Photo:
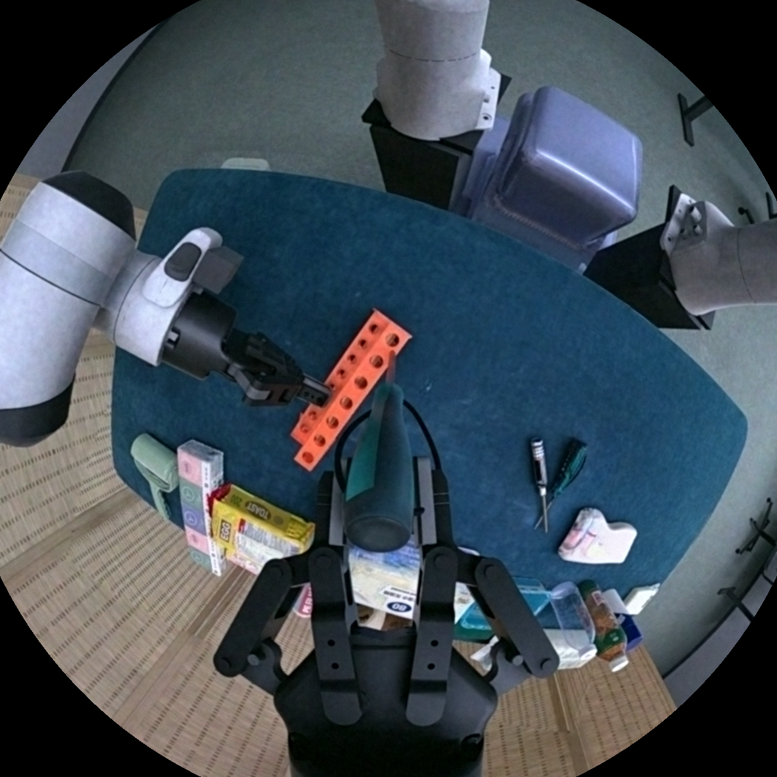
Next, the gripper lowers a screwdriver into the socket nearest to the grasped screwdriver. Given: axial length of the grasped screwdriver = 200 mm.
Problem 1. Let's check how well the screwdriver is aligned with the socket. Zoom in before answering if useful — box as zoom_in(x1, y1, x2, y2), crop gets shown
zoom_in(350, 310, 450, 410)
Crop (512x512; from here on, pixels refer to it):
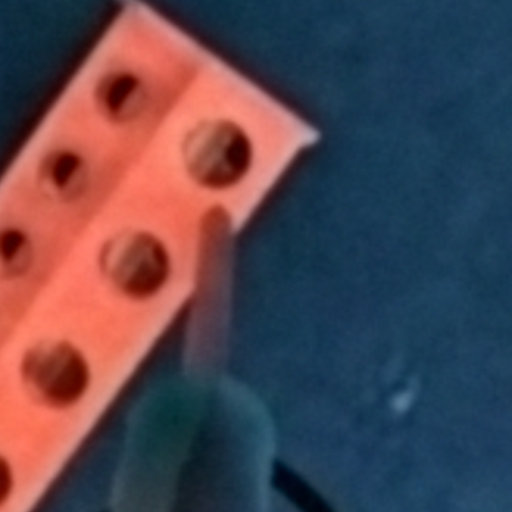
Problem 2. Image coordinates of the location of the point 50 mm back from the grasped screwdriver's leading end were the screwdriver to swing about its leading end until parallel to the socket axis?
(187, 227)
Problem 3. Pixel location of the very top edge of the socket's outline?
(216, 119)
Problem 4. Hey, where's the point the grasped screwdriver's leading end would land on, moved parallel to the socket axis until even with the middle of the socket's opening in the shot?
(219, 208)
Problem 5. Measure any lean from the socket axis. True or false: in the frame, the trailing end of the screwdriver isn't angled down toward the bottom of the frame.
False
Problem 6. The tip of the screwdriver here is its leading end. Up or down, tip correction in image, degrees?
Down 14°
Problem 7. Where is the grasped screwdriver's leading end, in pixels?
(218, 209)
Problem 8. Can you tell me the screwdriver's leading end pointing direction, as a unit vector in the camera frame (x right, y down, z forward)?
[0.04, -0.41, 0.91]
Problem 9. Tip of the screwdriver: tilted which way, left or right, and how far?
4° to the left
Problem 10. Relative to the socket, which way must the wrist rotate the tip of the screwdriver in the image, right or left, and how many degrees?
Right, 4 degrees
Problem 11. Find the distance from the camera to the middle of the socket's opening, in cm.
27.4 cm
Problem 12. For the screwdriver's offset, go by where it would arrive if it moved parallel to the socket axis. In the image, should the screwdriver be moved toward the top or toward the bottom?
Top
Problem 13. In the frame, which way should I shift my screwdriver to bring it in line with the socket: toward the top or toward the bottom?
top
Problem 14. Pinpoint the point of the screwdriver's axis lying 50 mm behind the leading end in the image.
(210, 309)
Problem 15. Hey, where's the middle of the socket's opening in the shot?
(216, 153)
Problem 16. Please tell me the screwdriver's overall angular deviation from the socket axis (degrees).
15°
